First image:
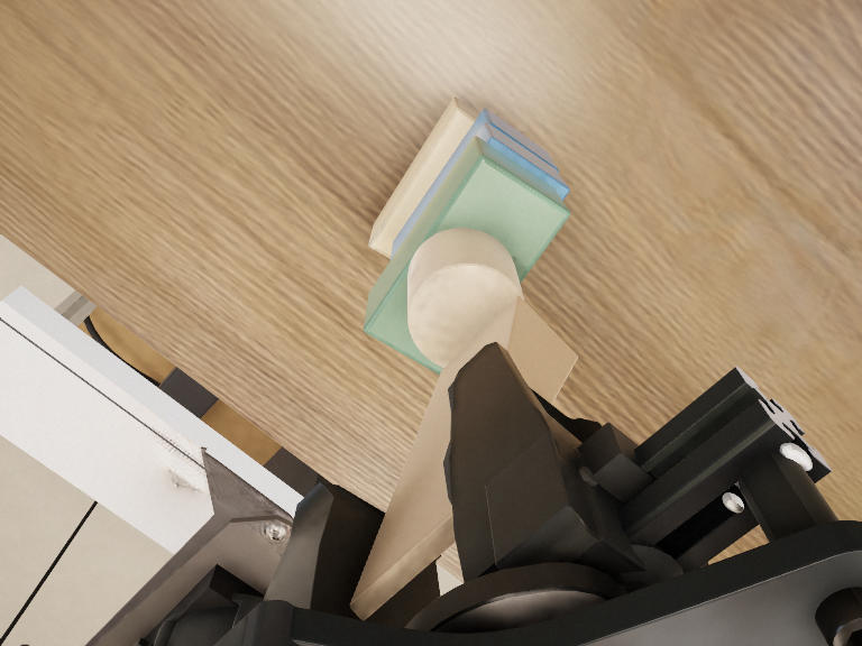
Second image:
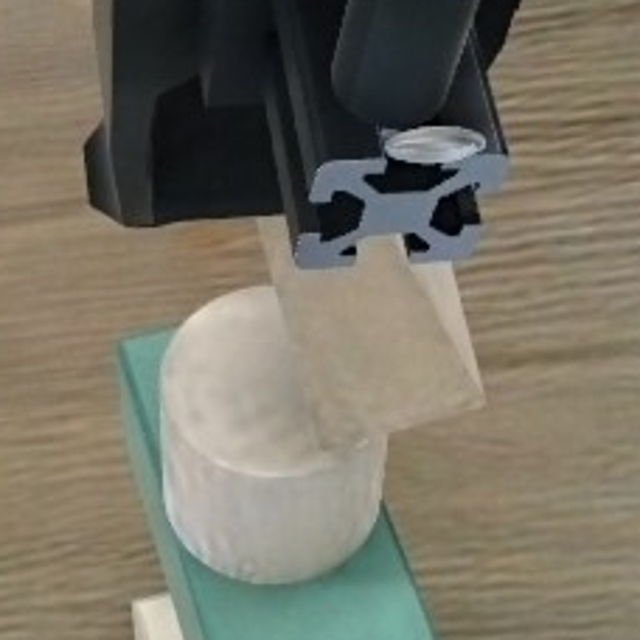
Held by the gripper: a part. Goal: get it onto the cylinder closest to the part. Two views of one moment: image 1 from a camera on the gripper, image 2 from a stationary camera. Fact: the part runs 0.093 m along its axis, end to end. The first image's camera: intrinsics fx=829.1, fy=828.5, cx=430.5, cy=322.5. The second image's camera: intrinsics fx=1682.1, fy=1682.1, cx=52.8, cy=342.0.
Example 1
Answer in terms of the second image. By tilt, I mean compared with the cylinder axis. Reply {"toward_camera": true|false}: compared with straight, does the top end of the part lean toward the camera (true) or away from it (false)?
{"toward_camera": true}
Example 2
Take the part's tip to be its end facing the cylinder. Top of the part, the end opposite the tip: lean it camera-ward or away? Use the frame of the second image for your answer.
Away
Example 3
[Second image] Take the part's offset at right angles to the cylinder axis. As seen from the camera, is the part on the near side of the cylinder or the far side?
far
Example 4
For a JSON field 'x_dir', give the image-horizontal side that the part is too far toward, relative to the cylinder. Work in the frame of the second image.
right
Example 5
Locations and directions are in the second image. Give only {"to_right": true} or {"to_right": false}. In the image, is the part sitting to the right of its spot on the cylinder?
{"to_right": true}
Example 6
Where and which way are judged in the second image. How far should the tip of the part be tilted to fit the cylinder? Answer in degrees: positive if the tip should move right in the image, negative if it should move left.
-14°
